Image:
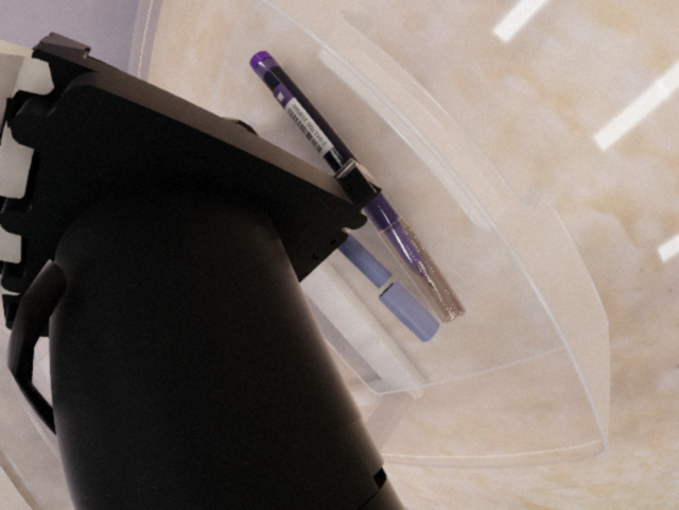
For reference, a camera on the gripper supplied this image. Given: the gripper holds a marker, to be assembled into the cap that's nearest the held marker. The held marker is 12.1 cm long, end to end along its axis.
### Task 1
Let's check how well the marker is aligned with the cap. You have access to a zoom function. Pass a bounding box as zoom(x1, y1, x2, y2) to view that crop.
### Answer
zoom(310, 210, 420, 320)
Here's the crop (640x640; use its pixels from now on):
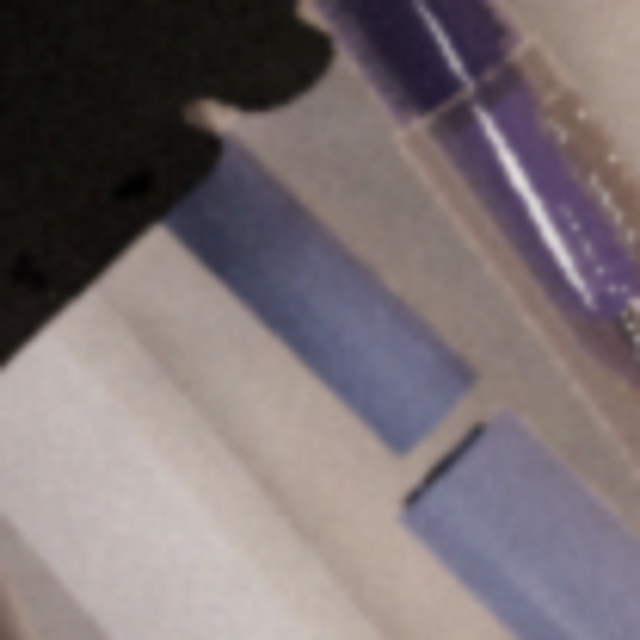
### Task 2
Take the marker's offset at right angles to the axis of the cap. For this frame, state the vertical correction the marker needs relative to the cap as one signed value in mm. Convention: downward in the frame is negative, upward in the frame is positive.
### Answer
-2.4 mm
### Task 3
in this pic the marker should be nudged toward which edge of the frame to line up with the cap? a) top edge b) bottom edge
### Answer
b
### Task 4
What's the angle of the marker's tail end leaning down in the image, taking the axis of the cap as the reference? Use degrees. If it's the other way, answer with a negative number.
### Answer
0
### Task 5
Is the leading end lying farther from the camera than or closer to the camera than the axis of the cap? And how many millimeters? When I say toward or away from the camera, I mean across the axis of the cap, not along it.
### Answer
Hard to tell from this view: somewhere between 9.0 mm closer and 18.0 mm farther. A closer look or another angle would help.
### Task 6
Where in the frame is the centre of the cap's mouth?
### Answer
(444, 464)
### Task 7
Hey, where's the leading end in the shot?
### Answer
(440, 416)
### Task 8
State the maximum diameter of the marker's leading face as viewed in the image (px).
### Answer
117 px
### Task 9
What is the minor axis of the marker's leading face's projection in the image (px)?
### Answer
7 px
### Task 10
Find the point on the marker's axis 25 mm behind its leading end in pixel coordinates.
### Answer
(211, 191)
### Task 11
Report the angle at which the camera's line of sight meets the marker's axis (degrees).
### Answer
86°
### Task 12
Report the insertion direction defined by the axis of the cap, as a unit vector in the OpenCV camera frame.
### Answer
[0.71, 0.70, -0.11]
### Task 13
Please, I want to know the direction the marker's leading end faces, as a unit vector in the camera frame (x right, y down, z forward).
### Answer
[0.71, 0.69, -0.10]
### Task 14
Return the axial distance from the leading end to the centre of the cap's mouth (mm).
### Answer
2.9 mm
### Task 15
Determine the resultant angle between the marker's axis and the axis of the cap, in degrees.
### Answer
1°
